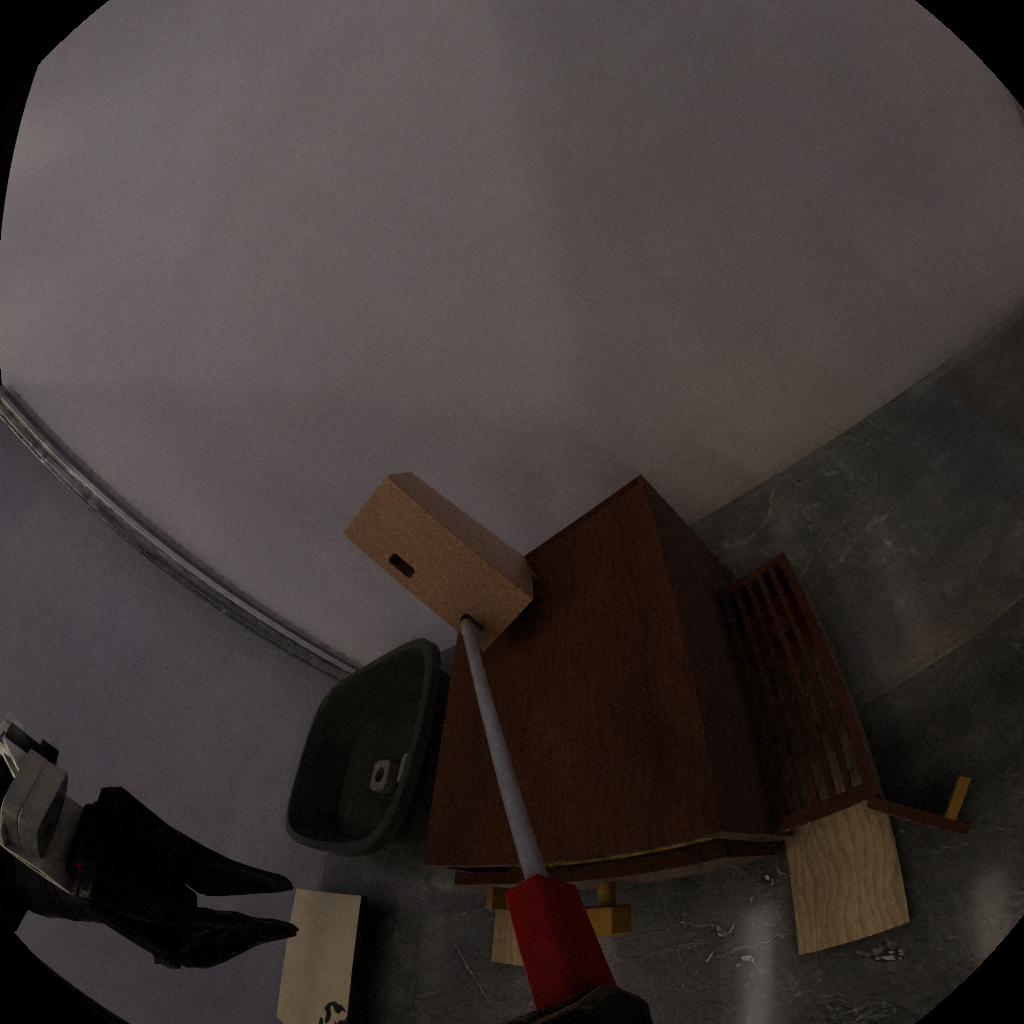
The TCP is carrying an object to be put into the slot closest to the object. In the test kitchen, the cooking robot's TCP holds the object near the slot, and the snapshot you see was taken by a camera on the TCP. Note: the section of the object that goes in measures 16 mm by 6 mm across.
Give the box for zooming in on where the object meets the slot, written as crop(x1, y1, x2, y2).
crop(390, 600, 490, 700)
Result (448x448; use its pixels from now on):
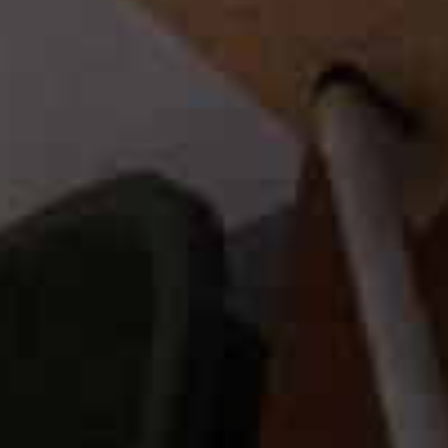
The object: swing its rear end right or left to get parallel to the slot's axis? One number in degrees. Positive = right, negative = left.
-14
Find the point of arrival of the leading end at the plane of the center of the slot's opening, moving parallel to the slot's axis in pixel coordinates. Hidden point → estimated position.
[372, 111]
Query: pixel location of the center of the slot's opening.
[373, 112]
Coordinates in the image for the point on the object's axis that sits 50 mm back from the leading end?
[424, 336]
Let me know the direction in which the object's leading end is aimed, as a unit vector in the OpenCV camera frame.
[-0.20, -0.22, 0.96]
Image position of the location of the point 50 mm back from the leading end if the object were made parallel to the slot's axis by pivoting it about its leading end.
[315, 301]
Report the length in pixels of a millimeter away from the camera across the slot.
6.9
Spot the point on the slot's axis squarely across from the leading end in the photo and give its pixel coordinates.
[368, 127]
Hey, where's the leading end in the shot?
[367, 127]
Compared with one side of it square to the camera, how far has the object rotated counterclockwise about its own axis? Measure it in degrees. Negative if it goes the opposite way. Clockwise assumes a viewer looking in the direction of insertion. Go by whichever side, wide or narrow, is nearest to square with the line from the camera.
33
